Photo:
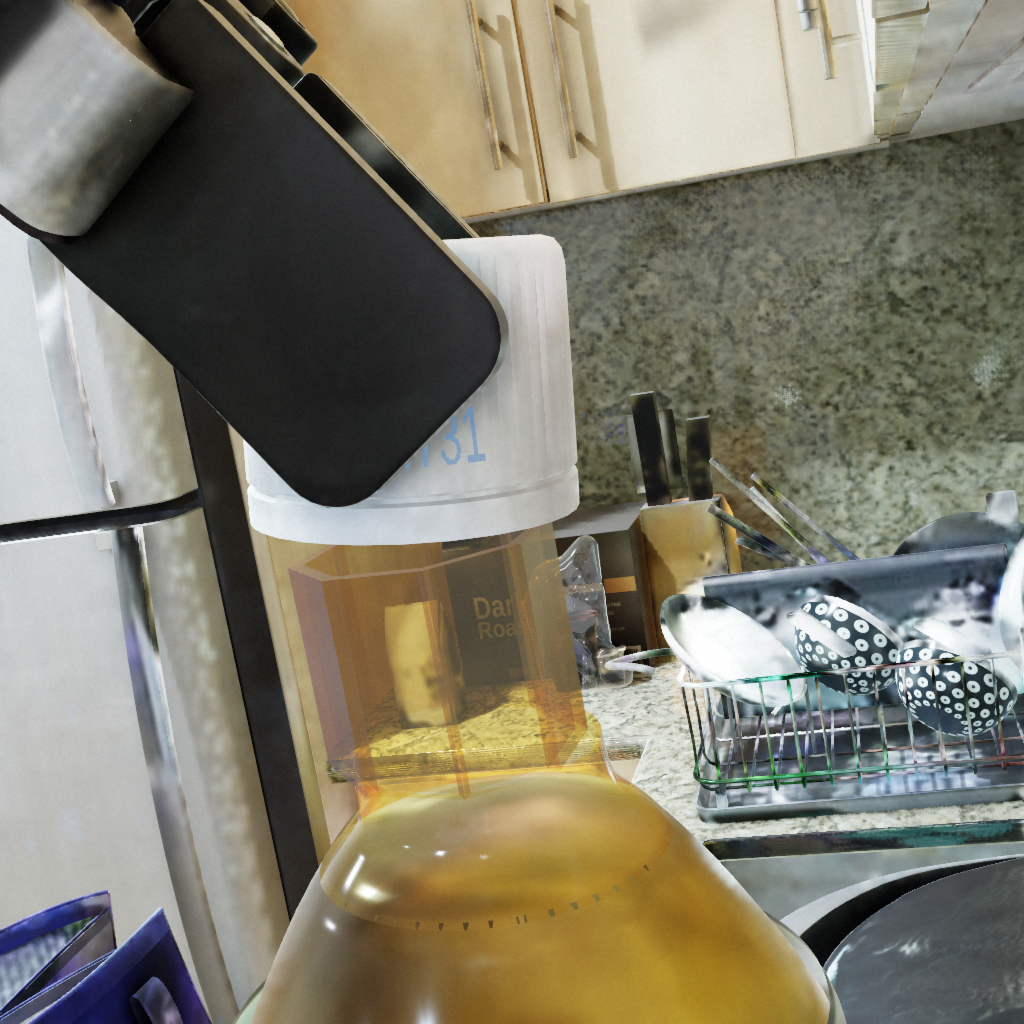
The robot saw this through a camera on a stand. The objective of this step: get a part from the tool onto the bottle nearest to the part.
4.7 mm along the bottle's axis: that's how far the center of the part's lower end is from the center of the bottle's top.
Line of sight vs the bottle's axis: 79.6°
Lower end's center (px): [415, 510]
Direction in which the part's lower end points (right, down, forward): [0.06, 0.98, 0.19]
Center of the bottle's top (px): [419, 542]
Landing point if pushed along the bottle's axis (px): [424, 558]

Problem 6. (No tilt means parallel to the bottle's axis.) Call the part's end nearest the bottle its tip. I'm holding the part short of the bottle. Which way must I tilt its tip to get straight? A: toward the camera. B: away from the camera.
A

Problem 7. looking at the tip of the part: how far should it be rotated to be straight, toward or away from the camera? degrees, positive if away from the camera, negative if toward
-1.6°

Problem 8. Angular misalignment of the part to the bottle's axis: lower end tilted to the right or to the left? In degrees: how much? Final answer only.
Left, 6.3°

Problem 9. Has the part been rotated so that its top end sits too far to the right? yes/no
yes

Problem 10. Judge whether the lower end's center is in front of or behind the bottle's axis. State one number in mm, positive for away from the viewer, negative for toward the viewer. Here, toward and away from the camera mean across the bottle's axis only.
-9.0

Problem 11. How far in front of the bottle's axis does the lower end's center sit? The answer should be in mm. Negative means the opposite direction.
9.0

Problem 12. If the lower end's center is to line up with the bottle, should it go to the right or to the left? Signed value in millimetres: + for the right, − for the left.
-0.2
